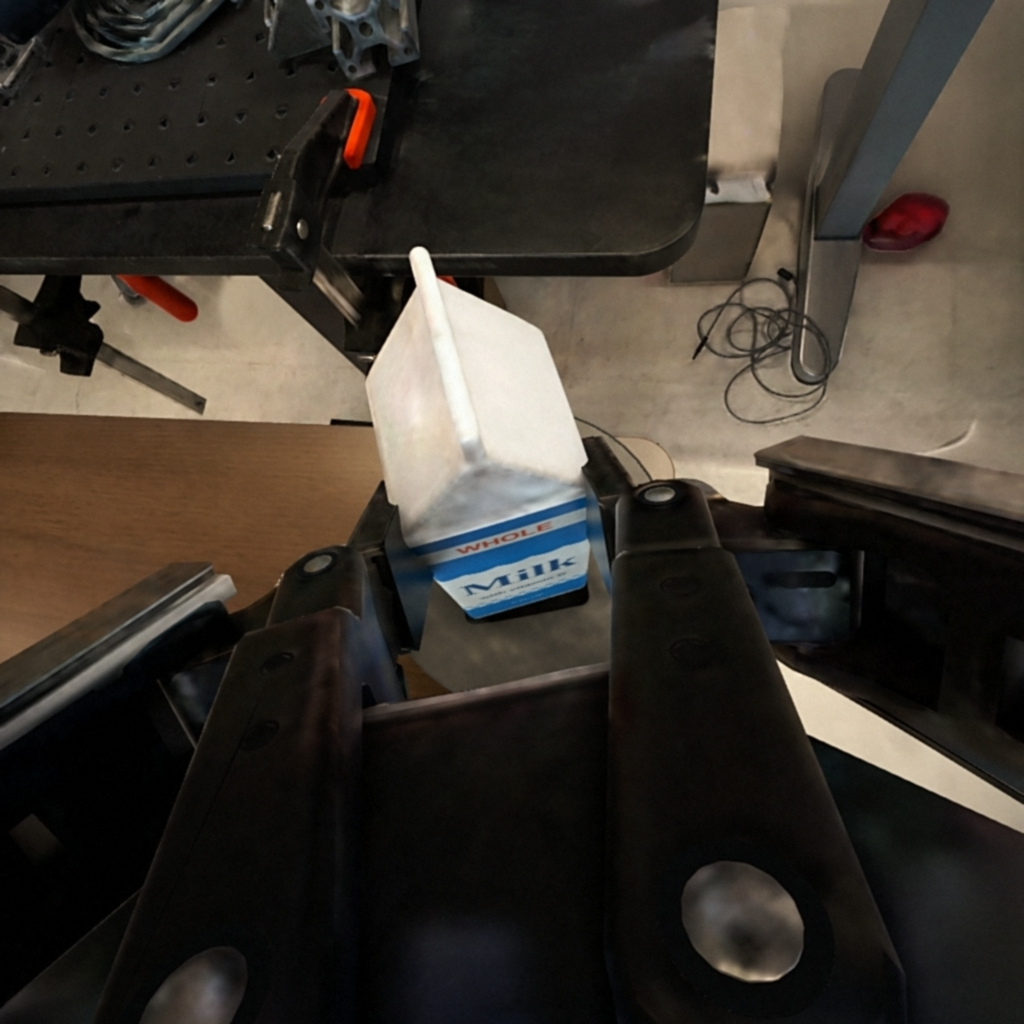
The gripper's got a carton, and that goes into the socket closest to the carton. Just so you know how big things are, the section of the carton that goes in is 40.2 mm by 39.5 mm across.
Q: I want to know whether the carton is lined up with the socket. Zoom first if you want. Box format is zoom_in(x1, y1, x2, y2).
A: zoom_in(120, 200, 660, 740)
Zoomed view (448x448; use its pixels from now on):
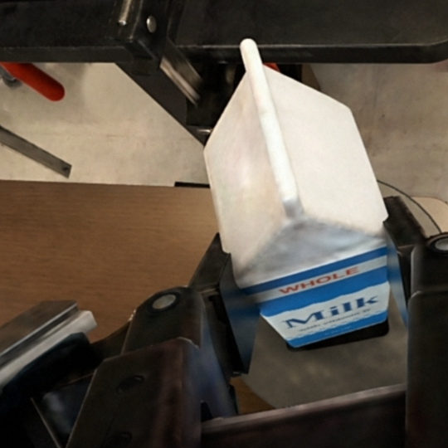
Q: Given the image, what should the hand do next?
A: Swing the carton's rear end 5° left and 10° toward the bottom of the picture, pivoting on its leading end. Twist it 7° clockwise, as seen from its rear end. Then slide it straight in.
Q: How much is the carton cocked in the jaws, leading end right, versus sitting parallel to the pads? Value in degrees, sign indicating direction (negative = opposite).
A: 0
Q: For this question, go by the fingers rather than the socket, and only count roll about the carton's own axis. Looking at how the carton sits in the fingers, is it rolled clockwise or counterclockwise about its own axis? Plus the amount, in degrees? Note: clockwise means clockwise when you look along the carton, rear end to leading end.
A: Counterclockwise, 5°
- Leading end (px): (326,288)
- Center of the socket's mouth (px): (329,291)
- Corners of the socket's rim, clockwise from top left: (272,251), (371,230), (391,335), (287,354)
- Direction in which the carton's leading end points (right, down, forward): [0.11, 0.36, 0.93]
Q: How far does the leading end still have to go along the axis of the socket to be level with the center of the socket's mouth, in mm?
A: Can't tell exactly when looking along the axis: roughly 0 to 11 mm. A side view would settle it.
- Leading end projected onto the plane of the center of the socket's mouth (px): (329,290)
